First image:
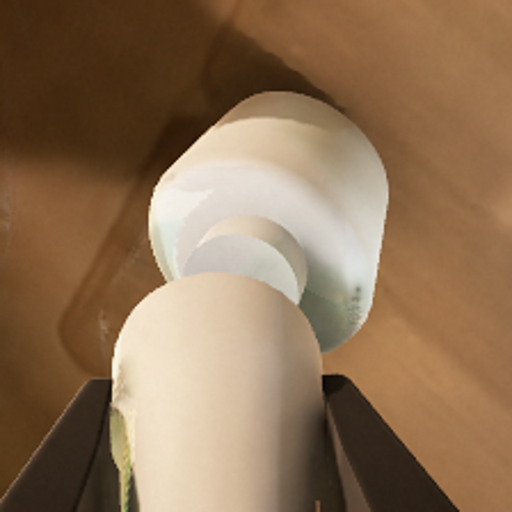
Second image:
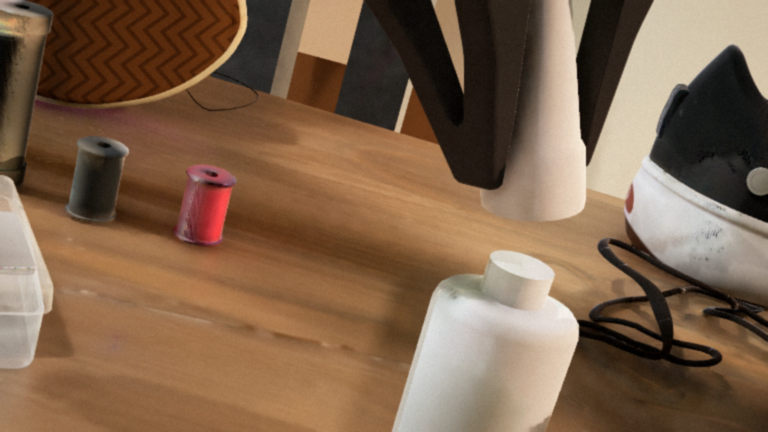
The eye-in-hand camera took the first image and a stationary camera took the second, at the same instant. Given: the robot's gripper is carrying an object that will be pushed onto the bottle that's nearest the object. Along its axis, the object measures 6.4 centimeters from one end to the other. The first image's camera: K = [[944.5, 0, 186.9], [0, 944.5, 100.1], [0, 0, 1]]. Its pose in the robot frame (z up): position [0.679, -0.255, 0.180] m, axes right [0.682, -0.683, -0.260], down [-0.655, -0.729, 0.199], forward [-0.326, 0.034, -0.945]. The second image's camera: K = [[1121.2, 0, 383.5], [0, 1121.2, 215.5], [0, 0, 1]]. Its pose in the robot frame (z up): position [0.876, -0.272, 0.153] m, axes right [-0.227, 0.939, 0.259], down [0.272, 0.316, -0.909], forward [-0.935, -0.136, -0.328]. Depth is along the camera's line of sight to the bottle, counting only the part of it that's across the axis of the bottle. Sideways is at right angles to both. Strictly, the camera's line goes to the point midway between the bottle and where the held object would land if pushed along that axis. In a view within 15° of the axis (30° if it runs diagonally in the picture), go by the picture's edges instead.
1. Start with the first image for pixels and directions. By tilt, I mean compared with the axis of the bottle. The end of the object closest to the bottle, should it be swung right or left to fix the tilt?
It should be swung right.
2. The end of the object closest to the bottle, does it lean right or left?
It leans left.
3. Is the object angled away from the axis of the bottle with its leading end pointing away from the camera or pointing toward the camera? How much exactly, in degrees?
Toward, 2°
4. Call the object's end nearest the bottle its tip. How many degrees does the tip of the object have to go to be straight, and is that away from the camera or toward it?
2°, away from the camera
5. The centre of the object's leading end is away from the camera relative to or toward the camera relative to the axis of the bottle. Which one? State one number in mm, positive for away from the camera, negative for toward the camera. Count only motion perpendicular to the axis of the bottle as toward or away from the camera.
2.2
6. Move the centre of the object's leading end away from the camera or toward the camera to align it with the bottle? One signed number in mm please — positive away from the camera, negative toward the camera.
-2.2
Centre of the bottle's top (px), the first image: (239, 290)
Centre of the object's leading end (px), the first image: (217, 358)
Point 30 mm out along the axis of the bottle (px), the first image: (178, 403)
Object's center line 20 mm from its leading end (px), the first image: (216, 478)
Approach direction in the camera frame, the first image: [0.26, -0.20, 0.94]
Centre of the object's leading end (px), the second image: (532, 203)
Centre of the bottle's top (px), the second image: (522, 264)
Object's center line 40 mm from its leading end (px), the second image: (539, 31)
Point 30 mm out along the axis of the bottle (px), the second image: (562, 145)
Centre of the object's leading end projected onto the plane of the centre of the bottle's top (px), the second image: (514, 259)
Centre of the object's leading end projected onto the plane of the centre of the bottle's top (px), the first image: (242, 309)
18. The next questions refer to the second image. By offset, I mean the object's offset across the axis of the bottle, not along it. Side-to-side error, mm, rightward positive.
-2.2 mm
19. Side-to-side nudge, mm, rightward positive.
2.2 mm
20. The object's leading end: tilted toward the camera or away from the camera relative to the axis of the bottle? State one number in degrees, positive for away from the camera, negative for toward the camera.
4
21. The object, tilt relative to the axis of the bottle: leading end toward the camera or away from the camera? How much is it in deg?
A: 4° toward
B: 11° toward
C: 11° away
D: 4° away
D
